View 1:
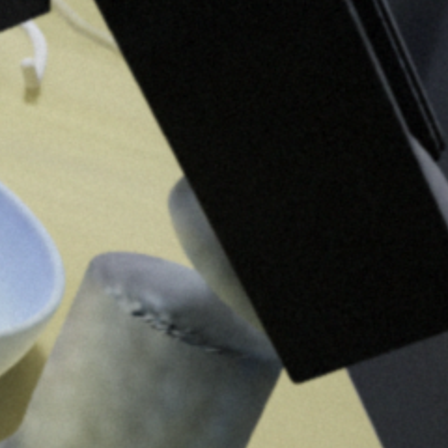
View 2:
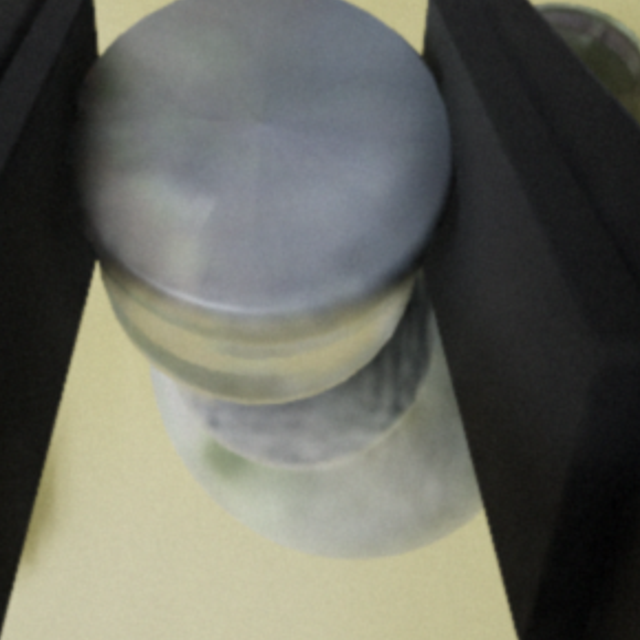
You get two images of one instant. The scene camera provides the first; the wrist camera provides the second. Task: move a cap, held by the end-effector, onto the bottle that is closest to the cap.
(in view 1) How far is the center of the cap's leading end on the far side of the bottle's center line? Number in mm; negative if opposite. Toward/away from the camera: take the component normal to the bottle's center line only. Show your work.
Leading end at (252, 271), bottle at (190, 305)
Gap along the axis ≈ 5.9 mm
Pushed straight on, it lands at (233, 313)
Its miss has a component of 11.2 px away from the camera
Scale that way ≈ 2.67 px/mm
Offset = 11.2 / 2.67 = 4.2 mm
So: 4.2
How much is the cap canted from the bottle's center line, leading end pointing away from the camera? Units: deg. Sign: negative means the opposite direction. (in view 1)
6
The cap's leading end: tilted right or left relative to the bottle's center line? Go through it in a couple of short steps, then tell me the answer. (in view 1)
Leading end at (252, 271)
10 mm back along its center line: (306, 217)
If it were straight, that would be at (285, 201)
The difference has a component of 26.1 px right
At about 8.26 px/mm, that's 26.1 / 8.26 = 3.2 mm
Its tail end leans asin(3.2 / 10) = 19° that way, so its leading end points left
So: left
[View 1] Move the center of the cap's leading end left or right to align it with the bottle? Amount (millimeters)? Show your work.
Leading end at (252, 271), bottle at (190, 305)
Gap along the axis ≈ 5.9 mm
Pushed straight on, it lands at (233, 313)
Its miss has a component of 42.7 px right
Scale that way ≈ 8.13 px/mm
Offset = 42.7 / 8.13 = 5.3 mm
So: 5.3 mm left
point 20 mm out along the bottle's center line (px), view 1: (254, 162)
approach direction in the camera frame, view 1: [-0.34, 0.86, 0.38]
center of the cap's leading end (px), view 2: (259, 247)
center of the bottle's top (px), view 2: (295, 318)
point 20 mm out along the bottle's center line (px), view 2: (260, 306)
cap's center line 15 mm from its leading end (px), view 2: (261, 171)
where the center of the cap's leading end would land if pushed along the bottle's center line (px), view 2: (269, 254)
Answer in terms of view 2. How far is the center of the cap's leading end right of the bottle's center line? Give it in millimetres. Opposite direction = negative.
-2.6
